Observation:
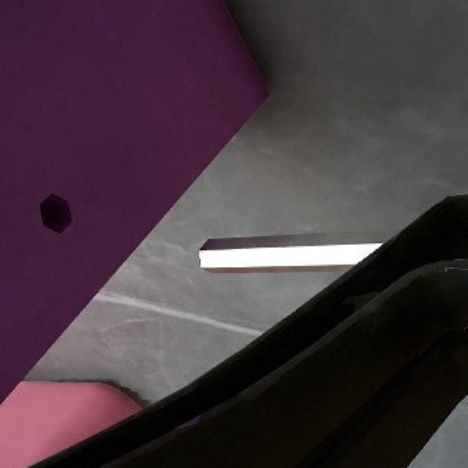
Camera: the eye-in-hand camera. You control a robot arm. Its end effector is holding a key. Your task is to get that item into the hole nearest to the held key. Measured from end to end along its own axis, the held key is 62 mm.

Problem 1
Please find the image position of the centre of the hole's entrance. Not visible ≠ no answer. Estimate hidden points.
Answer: (55, 213)
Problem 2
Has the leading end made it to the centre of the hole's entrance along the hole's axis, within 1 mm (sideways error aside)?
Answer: no
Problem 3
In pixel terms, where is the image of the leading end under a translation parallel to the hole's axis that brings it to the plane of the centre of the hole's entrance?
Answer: (75, 261)
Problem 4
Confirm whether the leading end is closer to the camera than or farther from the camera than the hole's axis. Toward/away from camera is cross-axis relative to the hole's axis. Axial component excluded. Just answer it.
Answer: farther
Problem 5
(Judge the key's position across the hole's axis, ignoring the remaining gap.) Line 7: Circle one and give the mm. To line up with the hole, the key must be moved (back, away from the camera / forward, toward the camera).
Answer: Forward, toward the camera, 2.8 mm
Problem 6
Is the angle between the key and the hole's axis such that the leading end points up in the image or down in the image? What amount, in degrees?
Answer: 1° up
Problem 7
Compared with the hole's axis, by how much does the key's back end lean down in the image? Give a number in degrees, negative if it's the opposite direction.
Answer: 1
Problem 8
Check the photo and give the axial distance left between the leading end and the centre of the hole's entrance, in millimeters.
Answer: 28.0
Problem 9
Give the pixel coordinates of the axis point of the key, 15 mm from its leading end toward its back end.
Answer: (300, 254)
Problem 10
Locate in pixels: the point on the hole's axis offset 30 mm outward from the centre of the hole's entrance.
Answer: (199, 198)
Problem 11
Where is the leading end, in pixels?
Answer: (207, 256)
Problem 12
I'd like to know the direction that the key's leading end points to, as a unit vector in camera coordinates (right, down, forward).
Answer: [-0.75, 0.01, 0.66]
